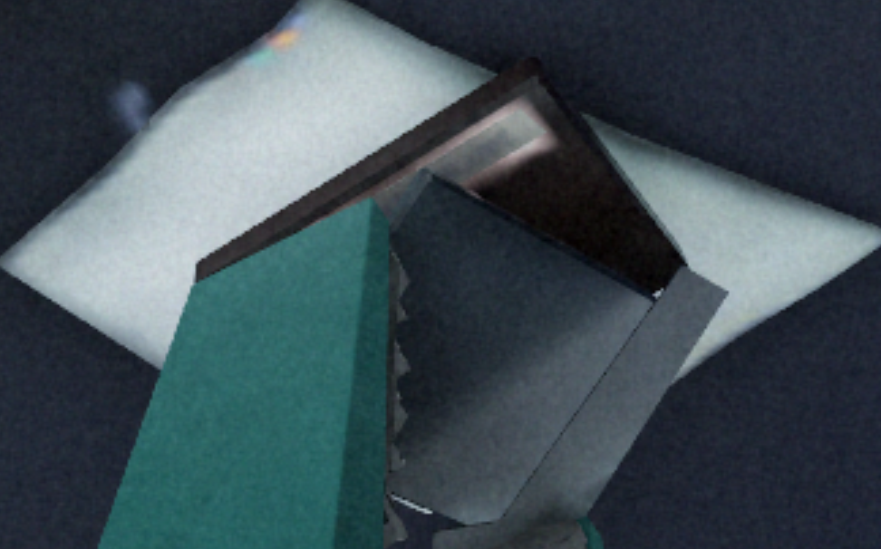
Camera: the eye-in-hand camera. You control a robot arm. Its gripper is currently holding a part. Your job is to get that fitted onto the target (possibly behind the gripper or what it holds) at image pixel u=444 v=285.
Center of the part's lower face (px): (454, 355)
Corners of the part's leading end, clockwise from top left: (421, 162), (652, 290), (484, 525), (249, 422)
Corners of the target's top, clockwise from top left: (186, 293), (541, 76), (696, 277), (365, 453)
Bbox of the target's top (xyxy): [186, 76, 696, 453]
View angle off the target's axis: 42.4°
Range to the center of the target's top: 16.2 cm
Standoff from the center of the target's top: 13.3 mm
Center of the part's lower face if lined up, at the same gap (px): (456, 358)
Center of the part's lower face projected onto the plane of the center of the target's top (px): (442, 282)

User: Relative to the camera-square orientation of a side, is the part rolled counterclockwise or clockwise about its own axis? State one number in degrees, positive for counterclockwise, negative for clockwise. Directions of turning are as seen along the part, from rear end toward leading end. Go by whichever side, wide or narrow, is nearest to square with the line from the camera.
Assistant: 30.1

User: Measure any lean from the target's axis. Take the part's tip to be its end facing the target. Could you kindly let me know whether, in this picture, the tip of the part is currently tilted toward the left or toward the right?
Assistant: The tip is tilted toward the left.

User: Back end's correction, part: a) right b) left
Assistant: b

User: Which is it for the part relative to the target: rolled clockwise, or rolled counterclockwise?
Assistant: Counterclockwise

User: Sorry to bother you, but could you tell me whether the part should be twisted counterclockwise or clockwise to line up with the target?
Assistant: Clockwise

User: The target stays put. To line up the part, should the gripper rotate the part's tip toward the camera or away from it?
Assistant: Rotate the tip 12.9° toward the camera.

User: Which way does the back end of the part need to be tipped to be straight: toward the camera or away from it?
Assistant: The back end needs to be tipped away from the camera.
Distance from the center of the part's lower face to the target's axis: 0.6 mm
